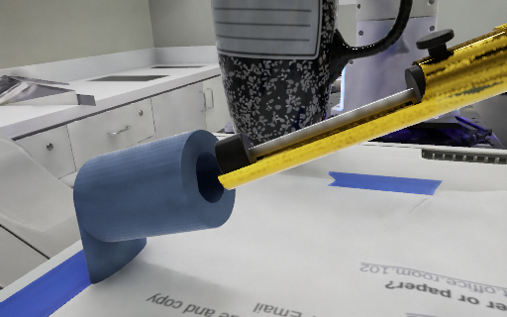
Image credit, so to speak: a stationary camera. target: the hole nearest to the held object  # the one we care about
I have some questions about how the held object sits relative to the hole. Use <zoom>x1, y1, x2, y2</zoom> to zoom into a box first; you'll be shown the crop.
<zoom>110, 60, 360, 310</zoom>
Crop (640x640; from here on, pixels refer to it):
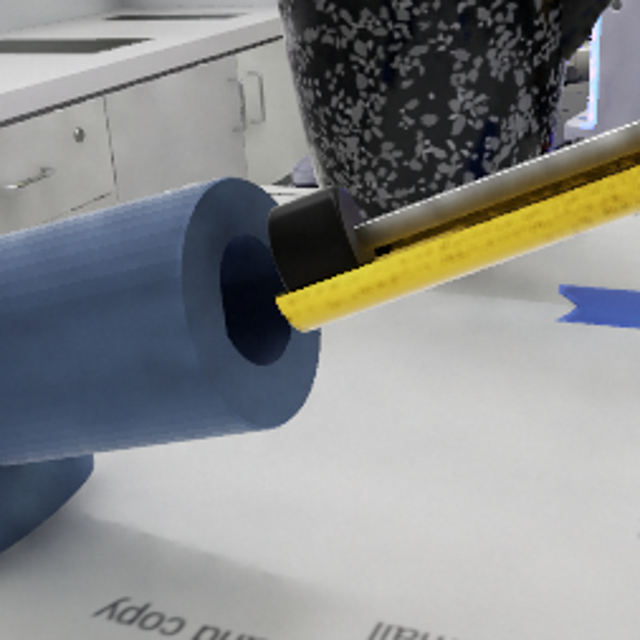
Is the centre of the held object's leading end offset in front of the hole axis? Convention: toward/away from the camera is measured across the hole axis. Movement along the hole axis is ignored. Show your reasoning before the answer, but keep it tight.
Leading end at [285, 273], hole at [258, 300]
Gap along the axis ≈ 6.2 mm
Pushed straight in, it lands at [247, 281]
Its miss has a component of 6.7 px toward the viewer
Scale that way ≈ 3.8 px/mm
Offset = 6.7 / 3.8 = 1.8 mm
Final answer: yes
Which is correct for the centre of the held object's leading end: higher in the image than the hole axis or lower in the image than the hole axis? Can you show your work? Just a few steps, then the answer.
Leading end at [285, 273], hole at [258, 300]
Gap along the axis ≈ 6.2 mm
Pushed straight in, it lands at [247, 281]
Its miss has a component of 20.9 px toward the top of the picture
Scale that way ≈ 7.17 px/mm
Offset = 20.9 / 7.17 = 2.9 mm
Final answer: higher
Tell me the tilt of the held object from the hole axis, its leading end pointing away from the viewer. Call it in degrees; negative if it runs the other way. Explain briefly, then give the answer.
If it were straight, the held object would be seen about 60° from end-on
It's seen about 73° from end-on
Its tail end leans 73 - 60 = 13° away from the viewer, so its leading end points toward the viewer
Final answer: -13
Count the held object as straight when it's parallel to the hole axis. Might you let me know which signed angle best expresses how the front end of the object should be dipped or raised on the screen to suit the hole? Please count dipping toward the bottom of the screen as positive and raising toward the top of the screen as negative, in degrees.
-8°
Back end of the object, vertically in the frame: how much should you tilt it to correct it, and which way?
8°, down
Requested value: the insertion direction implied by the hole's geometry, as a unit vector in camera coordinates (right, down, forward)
[-0.88, 0.19, 0.43]
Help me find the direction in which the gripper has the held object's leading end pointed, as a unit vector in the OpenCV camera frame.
[-0.92, 0.34, 0.21]
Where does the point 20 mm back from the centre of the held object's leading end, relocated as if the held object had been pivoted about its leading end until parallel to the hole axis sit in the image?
[417, 246]
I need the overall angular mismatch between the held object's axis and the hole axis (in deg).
16 degrees
